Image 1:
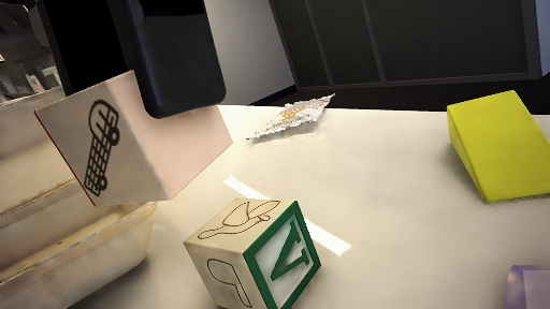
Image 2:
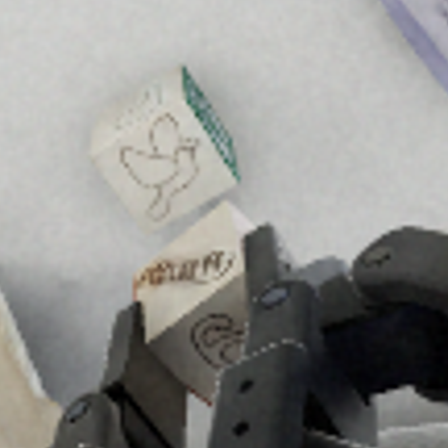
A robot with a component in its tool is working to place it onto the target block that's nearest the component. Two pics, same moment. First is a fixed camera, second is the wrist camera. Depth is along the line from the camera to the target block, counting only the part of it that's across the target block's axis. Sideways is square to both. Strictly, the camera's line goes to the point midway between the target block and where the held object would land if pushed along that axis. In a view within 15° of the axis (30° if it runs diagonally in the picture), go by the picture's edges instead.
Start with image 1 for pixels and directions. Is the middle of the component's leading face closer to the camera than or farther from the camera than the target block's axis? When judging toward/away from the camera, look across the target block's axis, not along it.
closer

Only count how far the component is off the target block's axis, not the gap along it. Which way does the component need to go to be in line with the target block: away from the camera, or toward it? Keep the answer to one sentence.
It needs to go away from the camera.

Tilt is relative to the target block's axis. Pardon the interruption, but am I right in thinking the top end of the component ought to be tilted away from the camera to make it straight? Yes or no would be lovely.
Yes

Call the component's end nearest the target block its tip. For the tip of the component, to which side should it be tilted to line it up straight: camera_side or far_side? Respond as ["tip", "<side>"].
["tip", "camera_side"]

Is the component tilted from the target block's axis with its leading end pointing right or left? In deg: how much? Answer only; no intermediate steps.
right, 3°

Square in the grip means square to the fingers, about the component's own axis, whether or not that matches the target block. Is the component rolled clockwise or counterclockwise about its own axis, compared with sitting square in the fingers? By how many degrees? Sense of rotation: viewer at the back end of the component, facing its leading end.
counterclockwise, 8°

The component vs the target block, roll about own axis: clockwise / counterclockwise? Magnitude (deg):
counterclockwise, 10°
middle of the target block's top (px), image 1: (239, 220)
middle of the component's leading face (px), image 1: (167, 174)
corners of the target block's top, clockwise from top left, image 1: (181, 241), (236, 196), (297, 199), (243, 254)
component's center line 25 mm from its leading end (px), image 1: (121, 92)
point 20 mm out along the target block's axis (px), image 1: (217, 170)
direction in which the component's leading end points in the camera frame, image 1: [0.36, 0.86, 0.36]
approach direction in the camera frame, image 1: [0.33, 0.89, 0.31]
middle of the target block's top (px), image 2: (165, 169)
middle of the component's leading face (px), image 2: (215, 271)
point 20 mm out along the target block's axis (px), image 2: (167, 204)
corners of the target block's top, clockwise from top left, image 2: (86, 156), (186, 96), (242, 183), (146, 237)
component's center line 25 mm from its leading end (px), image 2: (229, 336)
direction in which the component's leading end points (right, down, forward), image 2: [-0.12, -0.59, 0.80]
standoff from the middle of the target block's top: 2.88 cm
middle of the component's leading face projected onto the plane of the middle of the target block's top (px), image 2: (207, 216)
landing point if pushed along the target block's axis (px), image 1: (206, 255)

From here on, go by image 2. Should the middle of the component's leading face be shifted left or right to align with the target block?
left

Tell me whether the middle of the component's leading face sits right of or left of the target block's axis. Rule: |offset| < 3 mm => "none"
right
